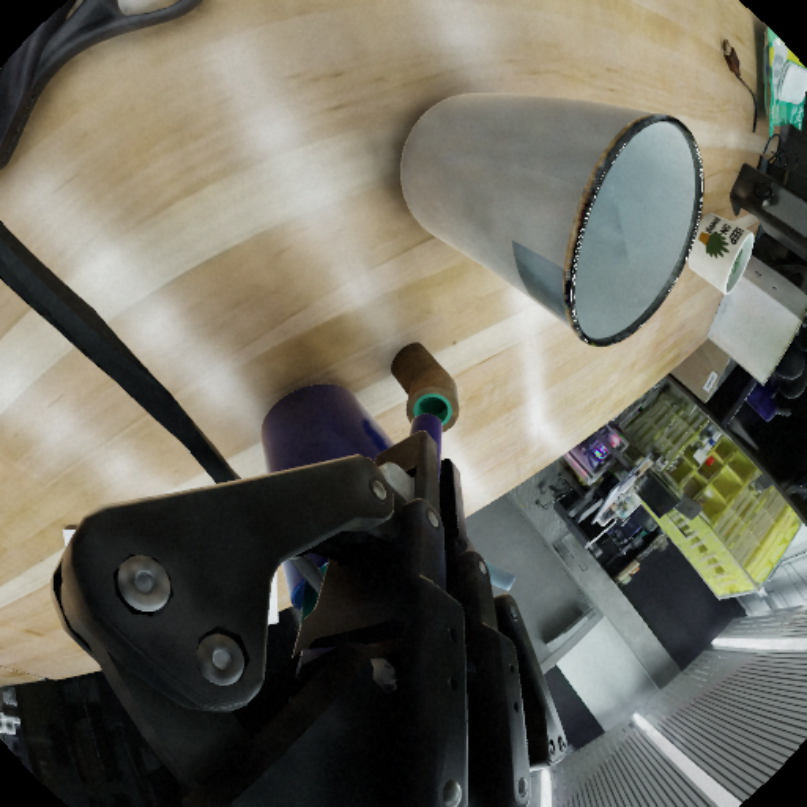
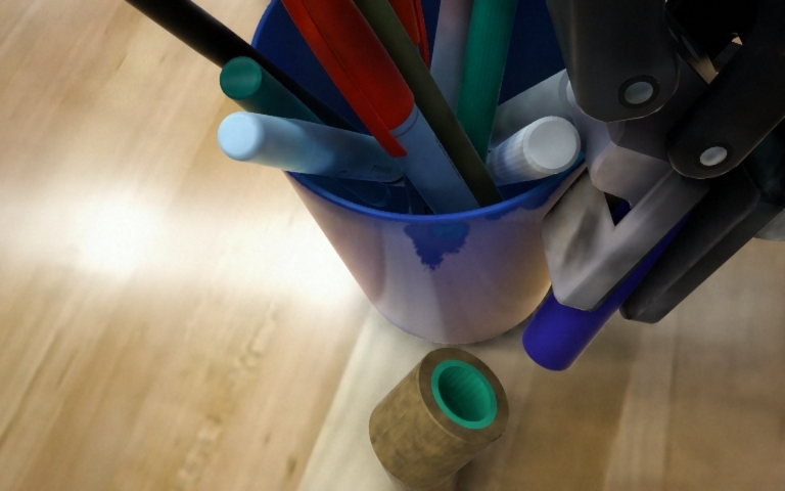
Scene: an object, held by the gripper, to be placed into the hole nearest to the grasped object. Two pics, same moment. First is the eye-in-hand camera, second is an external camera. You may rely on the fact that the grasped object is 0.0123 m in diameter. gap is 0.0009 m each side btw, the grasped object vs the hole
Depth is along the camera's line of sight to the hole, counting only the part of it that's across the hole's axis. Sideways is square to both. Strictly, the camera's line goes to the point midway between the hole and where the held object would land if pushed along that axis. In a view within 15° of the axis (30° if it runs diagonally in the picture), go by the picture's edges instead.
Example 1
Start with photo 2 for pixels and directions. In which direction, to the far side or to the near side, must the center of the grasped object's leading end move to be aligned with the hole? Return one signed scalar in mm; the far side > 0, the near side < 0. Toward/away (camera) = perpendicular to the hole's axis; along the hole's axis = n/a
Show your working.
Photo 2: leading end at (546, 349), hole at (464, 393)
Photo 1: leading end at (426, 425), hole at (432, 411)
Let g be the gap along the axis, d the offset away from photo 2's camera, and s the offset downward in photo 2
s ≈ 4.5 mm
In photo 2 it looks 19.2 mm out along the axis: 0.72 g + 0.7 d - 0.01 s = 19.2
In photo 1 it looks -2.0 mm across the axis (right is positive): -0.99 d + 0.16 s = -2.0
Solving: g = 24.1 mm, d = 2.7 mm
=> -2.7
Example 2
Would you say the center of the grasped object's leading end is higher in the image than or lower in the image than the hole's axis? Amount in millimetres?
4.5 mm lower
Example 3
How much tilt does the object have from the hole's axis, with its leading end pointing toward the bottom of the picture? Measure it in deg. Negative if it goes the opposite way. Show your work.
Leading end at (546, 349)
10 mm back along its center line: (570, 318)
If it were straight, that would be at (575, 324)
The difference has a component of 7.7 px toward the top of the picture
At about 4.98 px/mm, that's 7.7 / 4.98 = 1.5 mm
Its back end leans asin(1.5 / 10) = 9° that way, so its leading end points toward the bottom of the picture
=> 9
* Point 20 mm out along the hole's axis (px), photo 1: (431, 431)
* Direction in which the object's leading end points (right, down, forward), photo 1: [0.11, -0.54, 0.83]
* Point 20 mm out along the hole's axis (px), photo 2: (514, 348)
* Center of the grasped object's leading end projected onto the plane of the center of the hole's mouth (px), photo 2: (484, 403)
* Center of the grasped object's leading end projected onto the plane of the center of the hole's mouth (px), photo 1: (428, 401)
